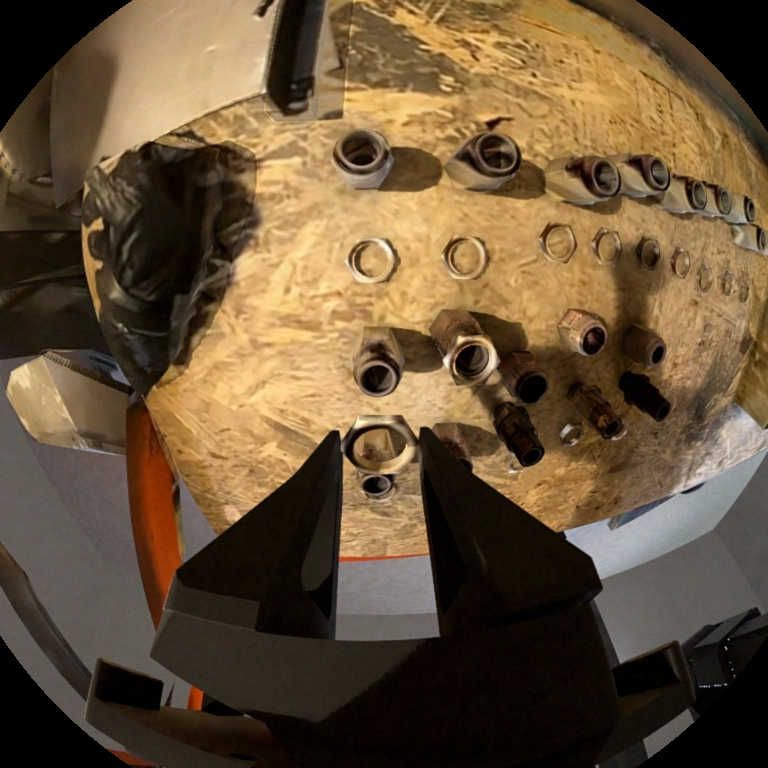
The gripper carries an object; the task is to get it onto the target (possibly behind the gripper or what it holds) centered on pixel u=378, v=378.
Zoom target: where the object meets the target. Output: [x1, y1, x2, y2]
[300, 360, 490, 550]
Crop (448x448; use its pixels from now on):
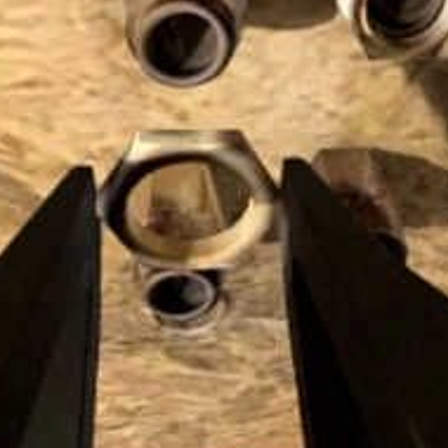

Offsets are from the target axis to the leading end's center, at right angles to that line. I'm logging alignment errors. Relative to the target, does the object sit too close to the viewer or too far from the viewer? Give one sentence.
It sits too far from the viewer.
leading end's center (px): (189, 196)
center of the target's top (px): (184, 43)
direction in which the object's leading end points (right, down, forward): [-0.03, -0.50, 0.87]
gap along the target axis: 48 mm
